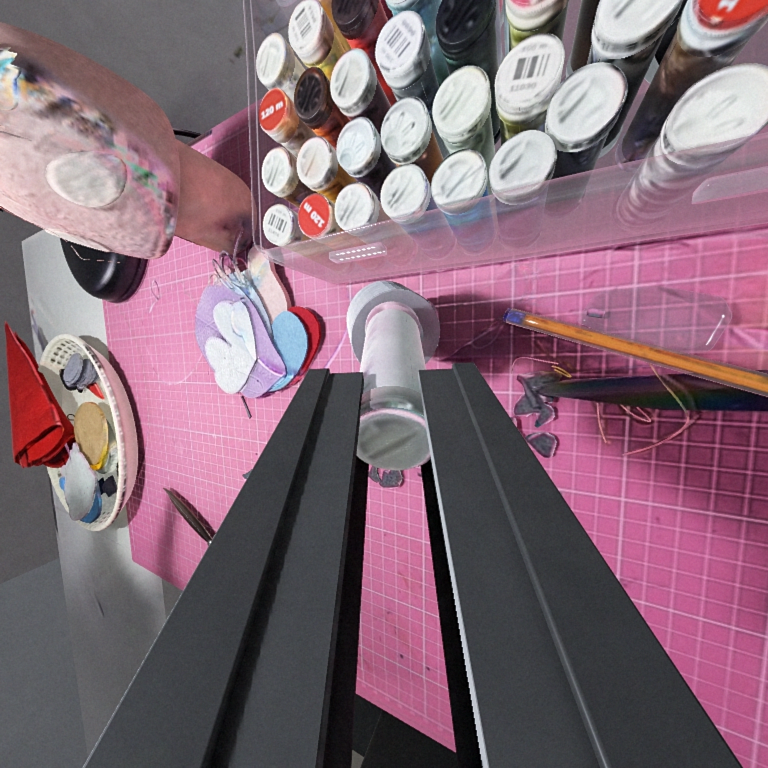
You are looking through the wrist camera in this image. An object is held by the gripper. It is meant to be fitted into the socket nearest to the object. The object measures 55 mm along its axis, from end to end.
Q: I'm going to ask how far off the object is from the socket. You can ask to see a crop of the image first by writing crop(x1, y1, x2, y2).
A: crop(290, 230, 540, 480)
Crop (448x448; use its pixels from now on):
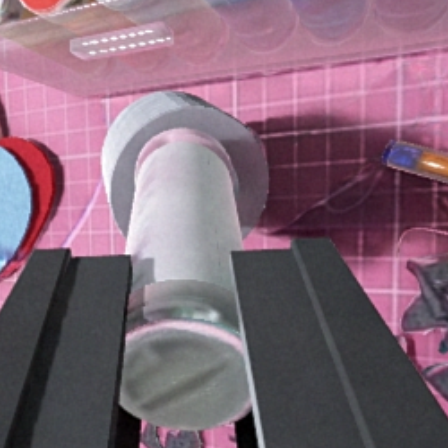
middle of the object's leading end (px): [184, 173]
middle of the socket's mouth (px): [191, 192]
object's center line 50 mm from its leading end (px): [181, 339]
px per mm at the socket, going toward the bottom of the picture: 4.4
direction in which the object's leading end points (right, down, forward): [0.03, -0.57, 0.82]
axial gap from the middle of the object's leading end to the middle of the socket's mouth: 4.5 mm
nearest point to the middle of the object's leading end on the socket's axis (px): [195, 198]
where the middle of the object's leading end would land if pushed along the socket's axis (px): [180, 168]
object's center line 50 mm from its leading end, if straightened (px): [270, 288]
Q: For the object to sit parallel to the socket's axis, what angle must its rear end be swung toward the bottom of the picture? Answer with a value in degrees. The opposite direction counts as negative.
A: -8
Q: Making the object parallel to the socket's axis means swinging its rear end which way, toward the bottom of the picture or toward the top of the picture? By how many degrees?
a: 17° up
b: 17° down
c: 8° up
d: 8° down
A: c
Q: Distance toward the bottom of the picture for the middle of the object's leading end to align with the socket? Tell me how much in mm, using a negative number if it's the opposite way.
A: 5.5
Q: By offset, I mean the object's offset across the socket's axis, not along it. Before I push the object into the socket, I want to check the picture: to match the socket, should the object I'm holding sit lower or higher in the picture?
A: lower
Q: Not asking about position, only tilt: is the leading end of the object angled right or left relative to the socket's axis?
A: right
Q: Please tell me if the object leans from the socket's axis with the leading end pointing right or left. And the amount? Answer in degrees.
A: right, 12°
